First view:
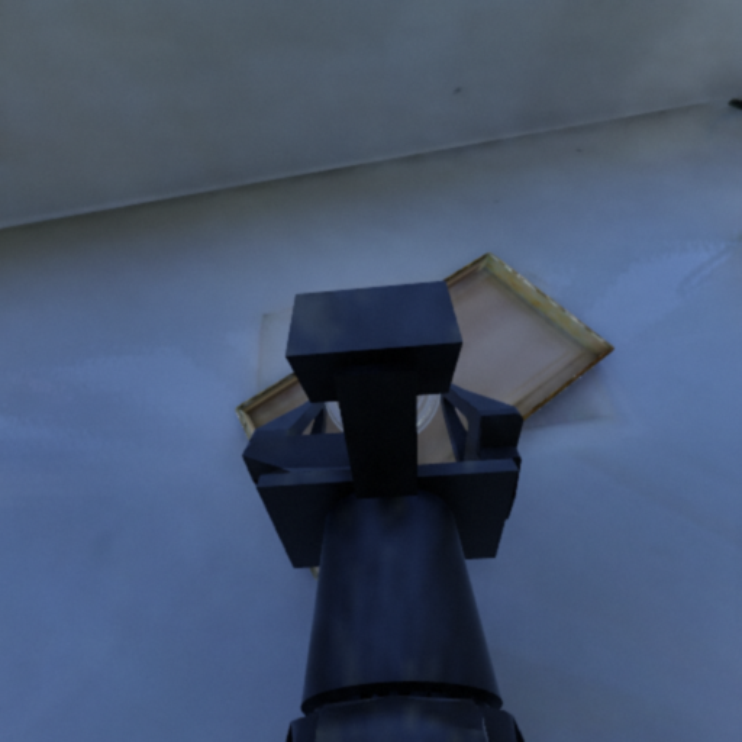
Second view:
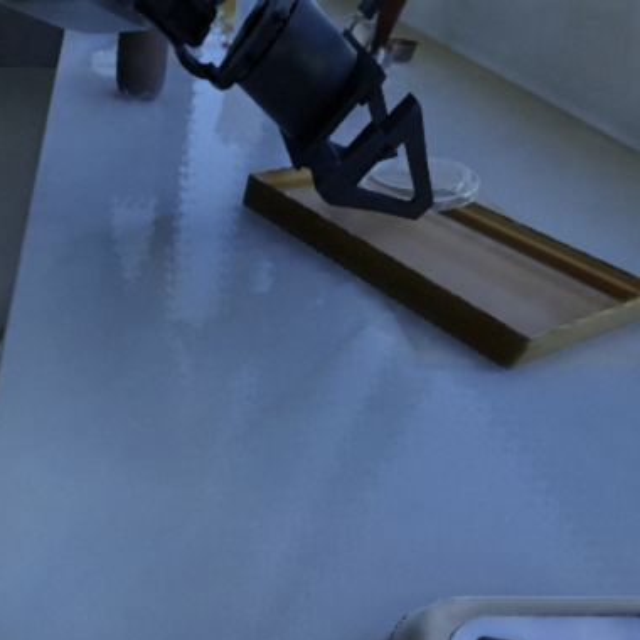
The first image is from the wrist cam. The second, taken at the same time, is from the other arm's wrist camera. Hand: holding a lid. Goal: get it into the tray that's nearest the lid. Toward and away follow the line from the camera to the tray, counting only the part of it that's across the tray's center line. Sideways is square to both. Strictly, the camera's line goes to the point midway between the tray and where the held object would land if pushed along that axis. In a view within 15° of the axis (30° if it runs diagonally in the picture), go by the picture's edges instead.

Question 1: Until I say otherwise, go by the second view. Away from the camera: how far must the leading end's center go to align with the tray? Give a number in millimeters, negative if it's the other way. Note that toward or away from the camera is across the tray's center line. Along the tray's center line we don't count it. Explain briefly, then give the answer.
The second view: leading end at (414, 188), tray at (429, 226)
The first view: leading end at (381, 385), tray at (423, 378)
Let g be the gap along the axis, d the offset away from the second view's camera, and s the offset to the right in the second view
s ≈ -21.7 mm
In the second view it looks 21.4 mm out along the axis: 0.95 g + 0.32 d + 0.01 s = 21.4
In the first view it looks -29.8 mm across the axis (right is positive): -0.99 d + 0.12 s = -29.8
Solving: g = 13.5 mm, d = 27.5 mm
Answer: -27.5
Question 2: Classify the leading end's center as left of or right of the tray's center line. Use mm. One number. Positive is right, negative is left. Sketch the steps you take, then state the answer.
Leading end at (414, 188), tray at (429, 226)
Gap along the axis ≈ 13.4 mm
Pushed straight in, it lands at (405, 207)
Its miss has a component of 29.8 px left
Scale that way ≈ 1.37 px/mm
Offset = 29.8 / 1.37 = 21.8 mm
Answer: -21.8
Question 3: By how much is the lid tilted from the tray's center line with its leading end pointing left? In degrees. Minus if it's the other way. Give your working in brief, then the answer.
Leading end at (414, 188)
10 mm back along its center line: (418, 173)
If it were straight, that would be at (420, 173)
The difference has a component of 1.4 px left
At about 1.39 px/mm, that's 1.4 / 1.39 = 1.0 mm
Its top leans asin(1.0 / 10) = 6° that way, so its leading end points right
Answer: -6
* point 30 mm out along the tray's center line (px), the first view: (427, 361)
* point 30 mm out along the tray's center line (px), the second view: (450, 180)
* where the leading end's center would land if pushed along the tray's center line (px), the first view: (382, 392)
